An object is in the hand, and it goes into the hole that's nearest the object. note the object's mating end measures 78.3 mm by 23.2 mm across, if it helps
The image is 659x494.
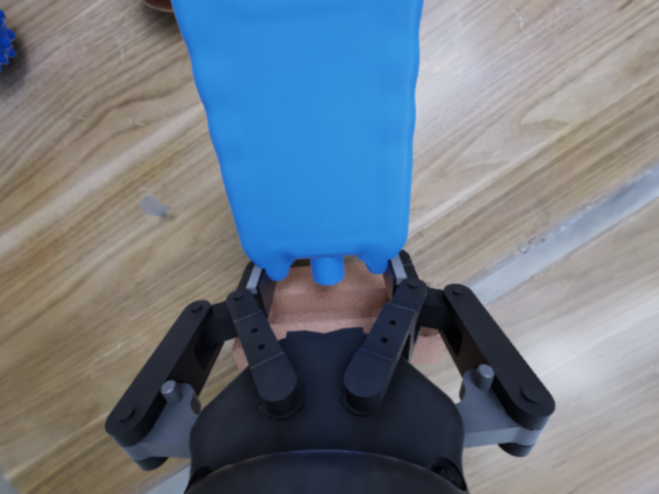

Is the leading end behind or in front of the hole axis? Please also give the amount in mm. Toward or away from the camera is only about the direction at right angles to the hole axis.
behind, 1.8 mm
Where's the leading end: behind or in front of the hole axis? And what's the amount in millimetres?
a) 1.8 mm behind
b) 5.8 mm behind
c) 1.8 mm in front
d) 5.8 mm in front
a
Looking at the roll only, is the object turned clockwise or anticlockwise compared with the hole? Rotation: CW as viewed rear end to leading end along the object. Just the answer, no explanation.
clockwise
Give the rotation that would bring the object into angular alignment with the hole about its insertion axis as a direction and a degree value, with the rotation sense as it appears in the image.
anticlockwise 2 deg
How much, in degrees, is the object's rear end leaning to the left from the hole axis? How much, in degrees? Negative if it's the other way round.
+1
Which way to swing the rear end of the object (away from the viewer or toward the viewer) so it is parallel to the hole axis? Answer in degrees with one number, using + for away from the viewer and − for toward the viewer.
-1
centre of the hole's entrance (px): (331, 305)
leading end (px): (328, 276)
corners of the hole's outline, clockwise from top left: (271, 296), (390, 287), (399, 315), (265, 325)
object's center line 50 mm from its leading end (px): (320, 198)
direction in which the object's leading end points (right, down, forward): [0.08, 0.84, 0.53]
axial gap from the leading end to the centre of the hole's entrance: 22.3 mm
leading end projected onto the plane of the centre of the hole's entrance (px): (330, 303)
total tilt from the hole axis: 1 degree
